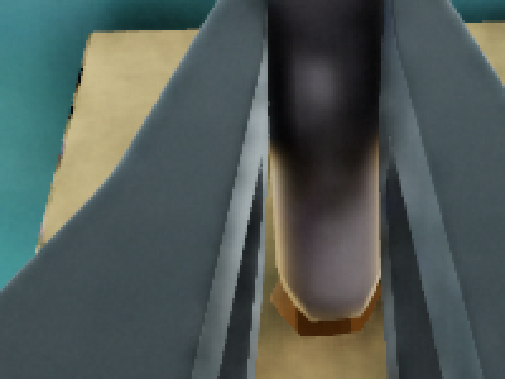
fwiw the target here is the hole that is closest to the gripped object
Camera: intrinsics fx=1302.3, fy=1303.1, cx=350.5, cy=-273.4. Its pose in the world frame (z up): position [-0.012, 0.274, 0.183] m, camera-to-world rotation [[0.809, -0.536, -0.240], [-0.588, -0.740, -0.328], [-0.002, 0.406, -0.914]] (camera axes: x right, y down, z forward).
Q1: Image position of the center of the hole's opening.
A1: (326, 292)
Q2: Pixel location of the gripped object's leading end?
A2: (331, 289)
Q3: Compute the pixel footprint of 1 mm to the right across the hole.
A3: 10.3
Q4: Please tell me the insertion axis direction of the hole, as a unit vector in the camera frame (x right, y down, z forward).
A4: [0.01, 0.91, 0.41]
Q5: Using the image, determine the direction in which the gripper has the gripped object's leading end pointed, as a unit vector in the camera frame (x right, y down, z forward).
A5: [0.01, 0.88, 0.48]
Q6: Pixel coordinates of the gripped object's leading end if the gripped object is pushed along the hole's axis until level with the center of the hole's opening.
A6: (332, 293)
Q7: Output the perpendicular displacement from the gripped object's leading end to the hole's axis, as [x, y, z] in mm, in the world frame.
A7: [-0.4, 0.3, -0.1]
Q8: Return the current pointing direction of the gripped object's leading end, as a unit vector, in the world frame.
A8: [-0.58, -0.81, -0.08]
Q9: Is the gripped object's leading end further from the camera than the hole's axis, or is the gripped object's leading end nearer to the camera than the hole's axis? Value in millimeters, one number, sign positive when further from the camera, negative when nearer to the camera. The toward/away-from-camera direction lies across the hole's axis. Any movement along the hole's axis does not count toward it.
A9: -0.1
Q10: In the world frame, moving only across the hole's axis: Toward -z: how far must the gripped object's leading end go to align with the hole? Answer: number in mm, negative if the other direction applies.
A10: 0.1
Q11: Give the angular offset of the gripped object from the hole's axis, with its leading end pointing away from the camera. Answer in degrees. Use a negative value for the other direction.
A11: 5
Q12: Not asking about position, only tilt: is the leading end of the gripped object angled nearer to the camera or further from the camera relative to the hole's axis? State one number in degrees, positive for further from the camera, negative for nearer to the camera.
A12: 5
